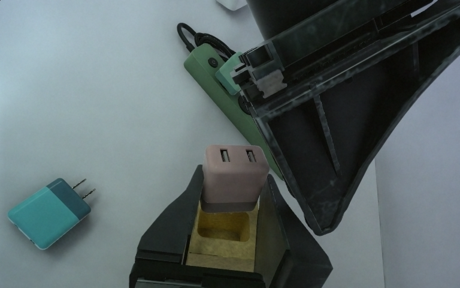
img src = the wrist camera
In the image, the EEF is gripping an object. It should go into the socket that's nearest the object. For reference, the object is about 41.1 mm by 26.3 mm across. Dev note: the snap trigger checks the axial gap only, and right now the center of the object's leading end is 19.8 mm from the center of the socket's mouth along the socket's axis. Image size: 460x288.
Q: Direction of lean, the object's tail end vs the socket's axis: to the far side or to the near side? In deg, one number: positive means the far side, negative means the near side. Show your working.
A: If it were straight, the object would be seen about 35° from end-on
It's seen about 38° from end-on
Its tail end leans 38 - 35 = 3° to the far side, so its leading end points to the near side
=> 3
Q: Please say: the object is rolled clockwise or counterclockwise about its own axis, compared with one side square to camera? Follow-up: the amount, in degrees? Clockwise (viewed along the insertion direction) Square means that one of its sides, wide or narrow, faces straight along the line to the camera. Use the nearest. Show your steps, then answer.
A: Across its leading end, its midline runs from [213, 212] to [231, 212]
Square to the camera, that would run from [214, 209] to [231, 214]
So it's rolled about 22° counterclockwise
=> Counterclockwise, 22 degrees
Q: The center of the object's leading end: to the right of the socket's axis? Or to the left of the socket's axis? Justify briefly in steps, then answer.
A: Leading end at [222, 212], socket at [224, 223]
Gap along the axis ≈ 19.8 mm
Pushed straight in, it lands at [218, 225]
Its miss has a component of 4.7 px left
Scale that way ≈ 1.17 px/mm
Offset = 4.7 / 1.17 = 4.0 mm
=> Left
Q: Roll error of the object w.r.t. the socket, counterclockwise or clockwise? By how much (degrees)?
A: Counterclockwise, 11 degrees
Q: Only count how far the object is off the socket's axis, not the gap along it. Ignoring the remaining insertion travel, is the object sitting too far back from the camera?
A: No.
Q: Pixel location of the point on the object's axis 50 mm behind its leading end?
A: [234, 167]
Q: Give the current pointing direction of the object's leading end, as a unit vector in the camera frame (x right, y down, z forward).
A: [-0.19, 0.77, 0.61]
